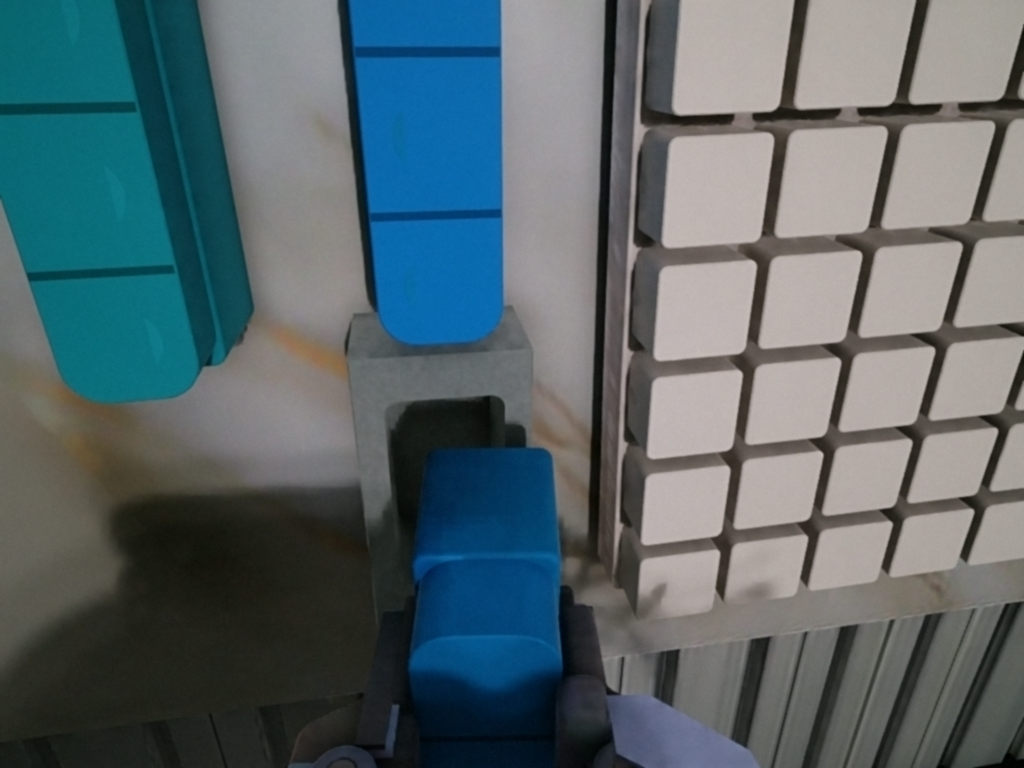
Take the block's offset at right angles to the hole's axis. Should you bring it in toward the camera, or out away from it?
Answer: In toward the camera

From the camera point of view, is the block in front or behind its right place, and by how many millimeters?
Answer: Behind, 2.7 mm

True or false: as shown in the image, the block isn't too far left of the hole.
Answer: True

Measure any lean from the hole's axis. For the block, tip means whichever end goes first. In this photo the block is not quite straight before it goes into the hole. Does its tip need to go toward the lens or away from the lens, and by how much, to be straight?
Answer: Away from the lens, 3.1°

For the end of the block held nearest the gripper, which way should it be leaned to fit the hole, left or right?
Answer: right

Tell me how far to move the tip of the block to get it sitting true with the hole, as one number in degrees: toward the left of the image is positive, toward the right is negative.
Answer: 8.7°

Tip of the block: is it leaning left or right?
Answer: Right.
